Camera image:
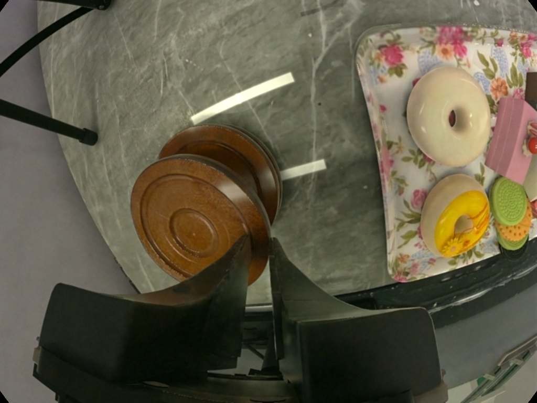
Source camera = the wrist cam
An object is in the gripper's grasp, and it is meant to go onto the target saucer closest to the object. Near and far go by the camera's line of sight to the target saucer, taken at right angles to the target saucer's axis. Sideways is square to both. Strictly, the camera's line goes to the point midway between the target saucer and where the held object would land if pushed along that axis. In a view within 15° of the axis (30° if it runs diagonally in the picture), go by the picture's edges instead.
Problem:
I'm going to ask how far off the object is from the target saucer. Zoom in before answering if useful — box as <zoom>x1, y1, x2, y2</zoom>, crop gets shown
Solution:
<zoom>20, 80, 330, 390</zoom>
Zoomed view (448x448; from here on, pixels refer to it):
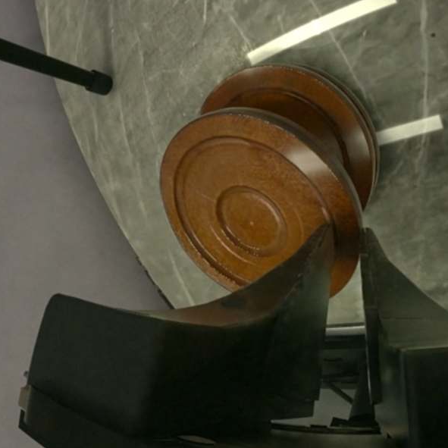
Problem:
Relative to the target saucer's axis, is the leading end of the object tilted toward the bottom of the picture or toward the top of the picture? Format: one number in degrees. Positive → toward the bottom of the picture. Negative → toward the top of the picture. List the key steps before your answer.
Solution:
Leading end at (256, 214)
10 mm back along its center line: (247, 225)
If it were straight, that would be at (247, 225)
The difference has a component of 0.1 px toward the bottom of the picture
At about 2.06 px/mm, that's 0.1 / 2.06 = 0.0 mm
Its tail end leans asin(0.0 / 10) = 0° that way
Answer: 0
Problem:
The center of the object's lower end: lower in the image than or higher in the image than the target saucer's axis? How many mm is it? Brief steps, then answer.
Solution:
Leading end at (256, 214), target saucer at (273, 166)
Gap along the axis ≈ 27.7 mm
Pushed straight on, it lands at (278, 190)
Its miss has a component of 20.2 px toward the bottom of the picture
Scale that way ≈ 1.75 px/mm
Offset = 20.2 / 1.75 = 11.5 mm
Answer: 11.5 mm lower
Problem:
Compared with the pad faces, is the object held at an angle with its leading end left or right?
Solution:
right
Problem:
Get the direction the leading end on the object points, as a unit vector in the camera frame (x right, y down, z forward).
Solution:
[0.20, -0.42, 0.89]
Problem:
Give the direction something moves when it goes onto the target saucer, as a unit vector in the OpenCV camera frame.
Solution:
[0.20, -0.42, 0.89]
